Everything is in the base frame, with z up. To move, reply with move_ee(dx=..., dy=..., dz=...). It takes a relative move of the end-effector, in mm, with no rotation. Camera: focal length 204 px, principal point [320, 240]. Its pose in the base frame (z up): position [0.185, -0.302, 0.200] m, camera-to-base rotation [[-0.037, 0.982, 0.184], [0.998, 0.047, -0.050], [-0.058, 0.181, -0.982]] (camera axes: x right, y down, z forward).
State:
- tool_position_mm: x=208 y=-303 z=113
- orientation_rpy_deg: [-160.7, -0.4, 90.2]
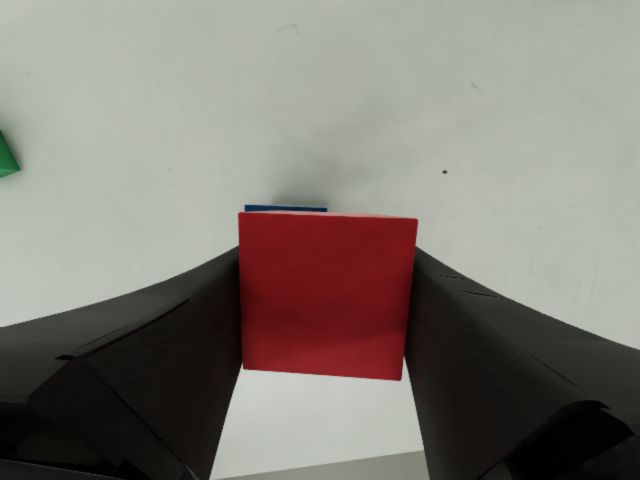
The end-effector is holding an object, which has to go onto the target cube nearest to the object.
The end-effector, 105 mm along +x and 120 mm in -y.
move_ee(dx=105, dy=-120, dz=0)
